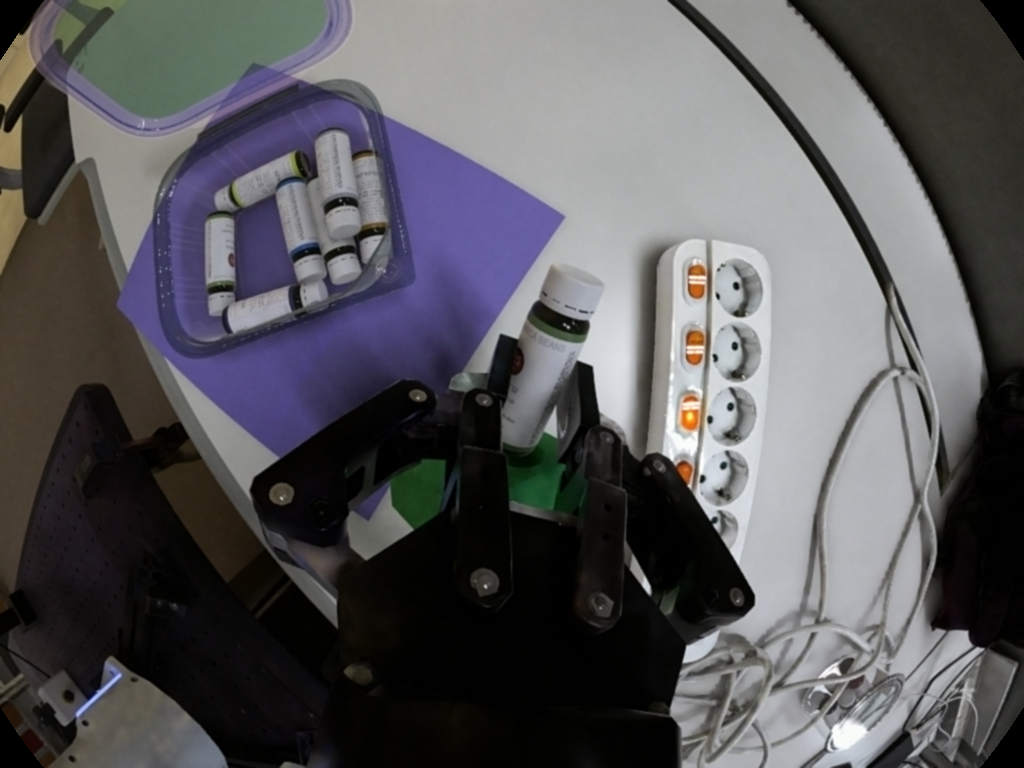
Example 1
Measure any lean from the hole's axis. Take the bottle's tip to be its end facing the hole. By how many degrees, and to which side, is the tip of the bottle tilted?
15° to the left

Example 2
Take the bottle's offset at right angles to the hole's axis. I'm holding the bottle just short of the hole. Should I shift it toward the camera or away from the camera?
I should shift it away from the camera.

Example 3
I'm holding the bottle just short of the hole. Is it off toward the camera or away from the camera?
It's off toward the camera.

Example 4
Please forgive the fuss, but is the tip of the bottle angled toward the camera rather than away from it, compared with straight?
No

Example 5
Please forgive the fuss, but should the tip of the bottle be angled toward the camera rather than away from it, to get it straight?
Yes

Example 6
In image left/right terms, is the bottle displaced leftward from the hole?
Yes

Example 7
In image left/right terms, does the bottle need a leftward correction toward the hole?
No
